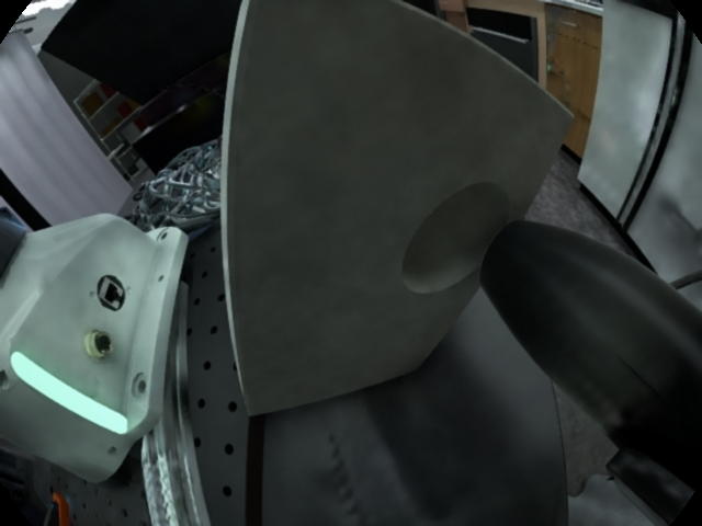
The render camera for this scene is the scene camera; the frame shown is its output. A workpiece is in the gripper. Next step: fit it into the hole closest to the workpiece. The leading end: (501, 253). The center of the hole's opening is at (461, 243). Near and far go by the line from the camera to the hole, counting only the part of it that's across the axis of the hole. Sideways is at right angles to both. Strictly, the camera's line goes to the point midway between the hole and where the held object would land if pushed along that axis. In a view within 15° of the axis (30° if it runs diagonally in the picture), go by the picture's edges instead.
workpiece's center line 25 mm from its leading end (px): (564, 297)
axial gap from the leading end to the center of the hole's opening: 4.2 mm
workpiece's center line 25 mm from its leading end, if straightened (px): (555, 310)
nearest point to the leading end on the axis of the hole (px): (470, 253)
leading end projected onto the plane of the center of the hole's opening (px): (493, 245)
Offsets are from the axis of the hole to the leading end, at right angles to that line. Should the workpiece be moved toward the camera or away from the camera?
toward the camera
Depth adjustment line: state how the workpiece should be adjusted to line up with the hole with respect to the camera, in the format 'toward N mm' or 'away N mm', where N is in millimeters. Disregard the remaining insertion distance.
toward 16.6 mm
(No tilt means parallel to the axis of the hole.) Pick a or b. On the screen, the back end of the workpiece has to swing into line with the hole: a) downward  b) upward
a
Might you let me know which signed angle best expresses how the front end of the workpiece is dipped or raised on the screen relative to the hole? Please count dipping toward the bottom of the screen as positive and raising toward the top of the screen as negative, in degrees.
+10°
